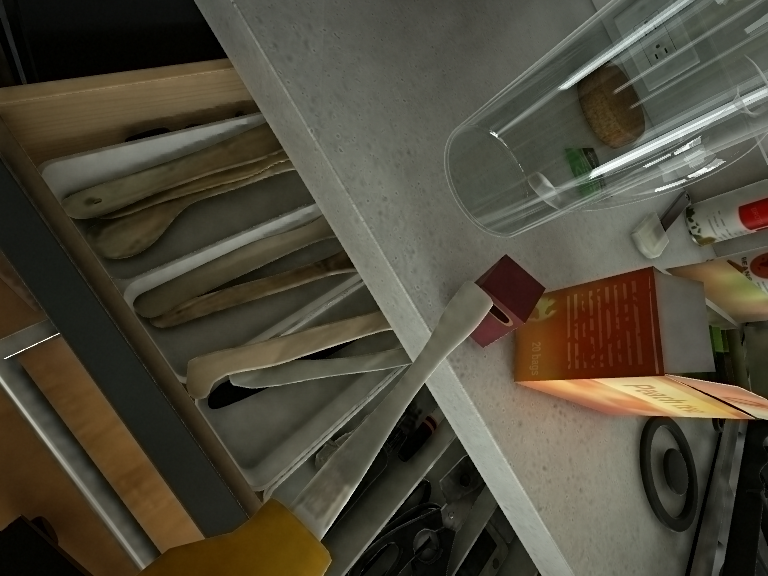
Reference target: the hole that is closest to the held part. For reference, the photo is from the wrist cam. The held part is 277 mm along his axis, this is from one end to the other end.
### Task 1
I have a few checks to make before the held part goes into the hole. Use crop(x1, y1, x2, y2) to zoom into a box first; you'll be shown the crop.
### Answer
crop(380, 190, 580, 390)
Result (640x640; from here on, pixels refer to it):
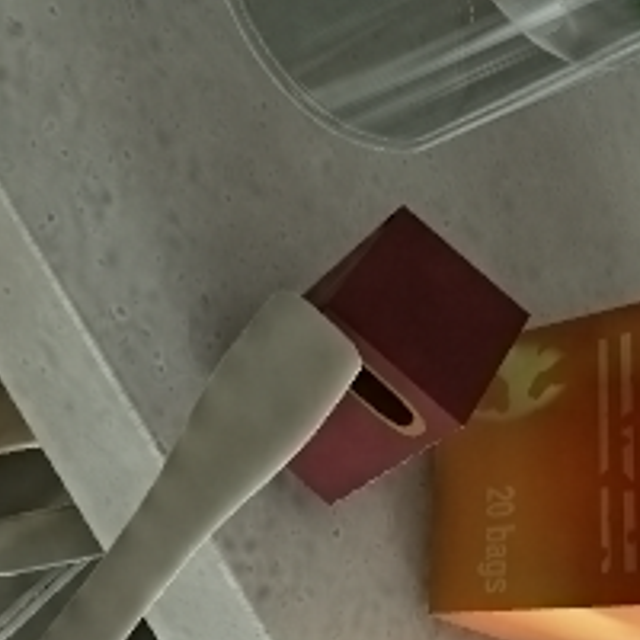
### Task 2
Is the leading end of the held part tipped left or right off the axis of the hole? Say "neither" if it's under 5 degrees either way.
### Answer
neither
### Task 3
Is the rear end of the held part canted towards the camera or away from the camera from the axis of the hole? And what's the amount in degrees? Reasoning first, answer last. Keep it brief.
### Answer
Leading end at [321, 324]
50 mm back along its center line: [205, 480]
If it were straight, that would be at [192, 494]
The difference has a component of 16.7 px towards the camera
At about 3.25 px/mm, that's 16.7 / 3.25 = 5.1 mm
Its rear end leans asin(5.1 / 50) = 6° that way, so its leading end points away from the camera
So: towards, 6 degrees
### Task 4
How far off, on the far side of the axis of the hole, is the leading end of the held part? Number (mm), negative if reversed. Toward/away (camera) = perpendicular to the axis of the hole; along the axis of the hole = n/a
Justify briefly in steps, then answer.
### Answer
Leading end at [321, 324], hole at [366, 385]
Gap along the axis ≈ 5.8 mm
Pushed straight in, it lands at [334, 306]
Its miss has a component of 47.3 px towards the camera
Scale that way ≈ 3.41 px/mm
Offset = 47.3 / 3.41 = 13.9 mm
So: -13.9
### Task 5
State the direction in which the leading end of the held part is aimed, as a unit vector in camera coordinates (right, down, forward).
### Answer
[0.56, -0.53, 0.64]
